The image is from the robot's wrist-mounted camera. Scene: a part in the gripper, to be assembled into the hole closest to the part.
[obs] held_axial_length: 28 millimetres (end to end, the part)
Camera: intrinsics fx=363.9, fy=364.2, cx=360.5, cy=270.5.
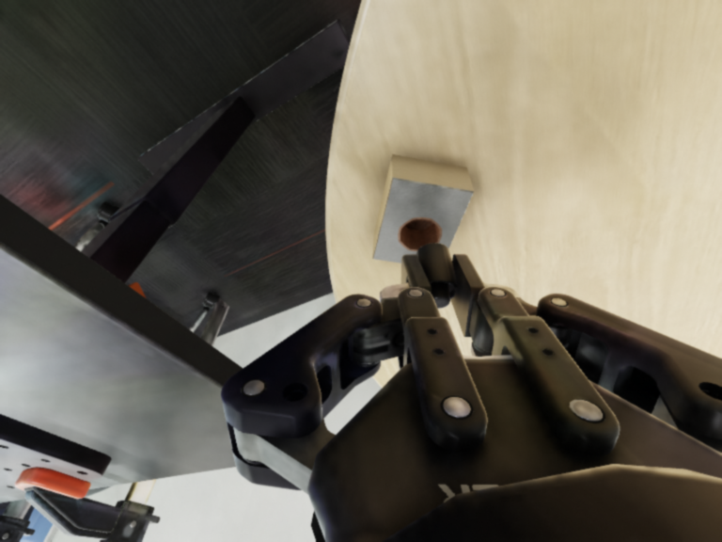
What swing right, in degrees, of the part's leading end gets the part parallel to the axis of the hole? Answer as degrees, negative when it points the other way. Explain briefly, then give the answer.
Leading end at (432, 253)
20 mm back along its center line: (436, 287)
If it were straight, that would be at (436, 283)
The difference has a component of 0.3 px right
At about 2.29 px/mm, that's 0.3 / 2.29 = 0.1 mm
Its tail end leans asin(0.1 / 20) = 0° that way
So: 0
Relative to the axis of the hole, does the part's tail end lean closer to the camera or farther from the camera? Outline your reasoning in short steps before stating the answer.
Leading end at (432, 253)
20 mm back along its center line: (436, 287)
If it were straight, that would be at (436, 283)
The difference has a component of 4.6 px farther from the camera
At about 1.52 px/mm, that's 4.6 / 1.52 = 3.0 mm
Its tail end leans asin(3.0 / 20) = 9° that way, so its leading end points closer to the camera
So: farther
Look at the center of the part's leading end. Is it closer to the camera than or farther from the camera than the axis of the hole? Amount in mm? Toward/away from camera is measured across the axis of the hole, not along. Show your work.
Leading end at (432, 253), hole at (419, 235)
Gap along the axis ≈ 15.2 mm
Pushed straight in, it lands at (430, 233)
Its miss has a component of 0.6 px closer to the camera
Scale that way ≈ 1.52 px/mm
Offset = 0.6 / 1.52 = 0.4 mm
So: closer, 0.4 mm
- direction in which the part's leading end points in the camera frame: [0.02, -0.80, 0.60]
